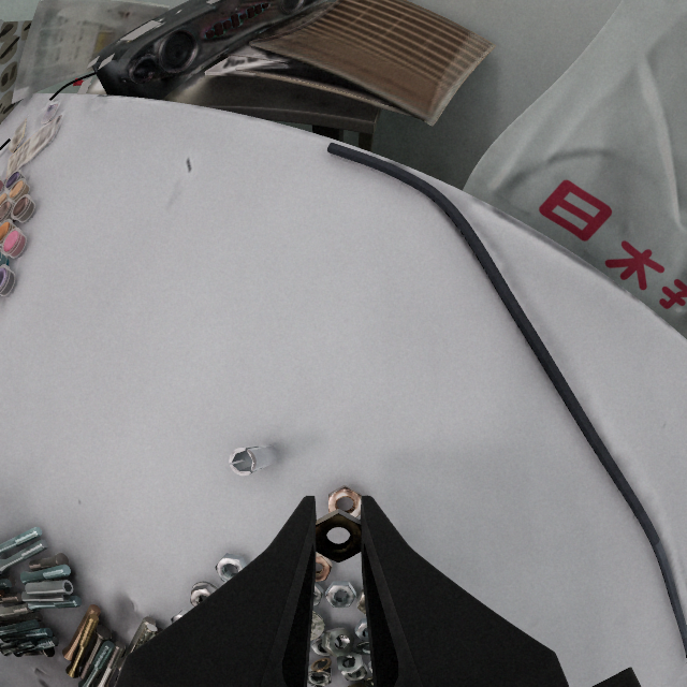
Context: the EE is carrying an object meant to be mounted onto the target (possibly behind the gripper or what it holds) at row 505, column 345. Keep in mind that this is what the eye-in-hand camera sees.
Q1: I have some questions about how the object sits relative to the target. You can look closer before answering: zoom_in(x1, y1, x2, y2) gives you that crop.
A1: zoom_in(270, 470, 410, 610)
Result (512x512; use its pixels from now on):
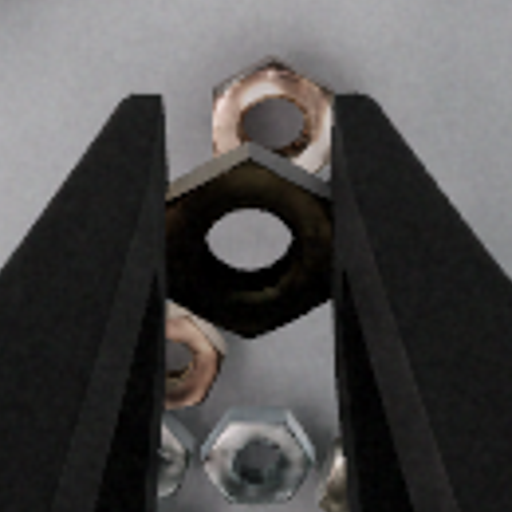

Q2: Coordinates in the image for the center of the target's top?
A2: [275, 129]

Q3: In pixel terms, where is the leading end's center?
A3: [249, 228]

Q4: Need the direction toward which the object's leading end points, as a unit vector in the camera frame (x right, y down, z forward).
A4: [-0.02, 0.22, 0.97]

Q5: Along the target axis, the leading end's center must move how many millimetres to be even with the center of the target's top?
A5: Unclear when looking along the axis: about 48 to 65 mm. A look from the side would settle it.

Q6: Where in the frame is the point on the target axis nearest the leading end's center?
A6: [288, 245]

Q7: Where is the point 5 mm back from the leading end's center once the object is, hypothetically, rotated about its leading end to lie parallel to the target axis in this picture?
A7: [249, 244]

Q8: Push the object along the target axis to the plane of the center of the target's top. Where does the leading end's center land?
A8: [248, 117]

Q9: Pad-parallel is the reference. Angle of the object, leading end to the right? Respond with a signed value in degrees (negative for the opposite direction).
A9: 0

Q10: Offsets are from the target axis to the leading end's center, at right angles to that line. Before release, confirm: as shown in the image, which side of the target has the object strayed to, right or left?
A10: Left

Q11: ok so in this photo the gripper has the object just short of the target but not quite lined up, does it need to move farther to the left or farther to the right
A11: farther to the right

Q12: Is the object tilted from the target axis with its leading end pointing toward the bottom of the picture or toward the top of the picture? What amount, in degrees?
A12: 1° up

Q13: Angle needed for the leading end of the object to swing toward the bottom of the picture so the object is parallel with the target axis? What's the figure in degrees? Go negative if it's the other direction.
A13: 1

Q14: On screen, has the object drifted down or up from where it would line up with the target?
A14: Up
